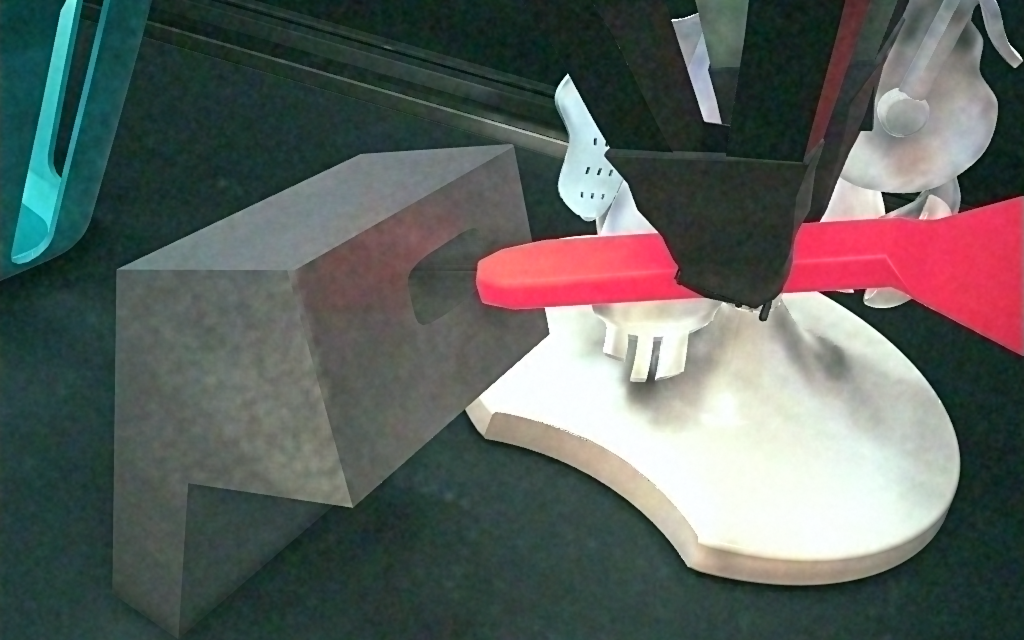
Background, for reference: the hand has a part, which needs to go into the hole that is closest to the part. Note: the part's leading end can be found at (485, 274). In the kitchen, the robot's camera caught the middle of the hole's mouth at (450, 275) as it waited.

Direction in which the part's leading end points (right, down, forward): [-0.85, 0.00, 0.53]
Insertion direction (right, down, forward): [-0.85, -0.03, 0.52]
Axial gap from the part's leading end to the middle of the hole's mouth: 2 mm
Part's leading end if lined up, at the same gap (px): (460, 275)
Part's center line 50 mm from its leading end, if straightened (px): (767, 276)
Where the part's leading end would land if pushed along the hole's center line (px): (475, 274)

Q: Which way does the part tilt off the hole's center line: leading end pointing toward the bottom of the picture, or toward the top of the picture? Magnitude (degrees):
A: Down, 1 degree

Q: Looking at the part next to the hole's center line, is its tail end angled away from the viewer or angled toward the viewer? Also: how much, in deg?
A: 0 degrees

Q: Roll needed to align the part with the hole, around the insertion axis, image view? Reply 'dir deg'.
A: cw 5

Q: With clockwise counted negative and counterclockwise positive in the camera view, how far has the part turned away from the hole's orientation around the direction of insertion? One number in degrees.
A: +5°

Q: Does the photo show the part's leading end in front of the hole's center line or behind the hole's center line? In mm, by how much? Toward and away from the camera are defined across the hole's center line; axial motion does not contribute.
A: Behind, 8 mm

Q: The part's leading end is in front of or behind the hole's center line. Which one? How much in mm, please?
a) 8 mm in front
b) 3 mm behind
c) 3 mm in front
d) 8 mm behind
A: d
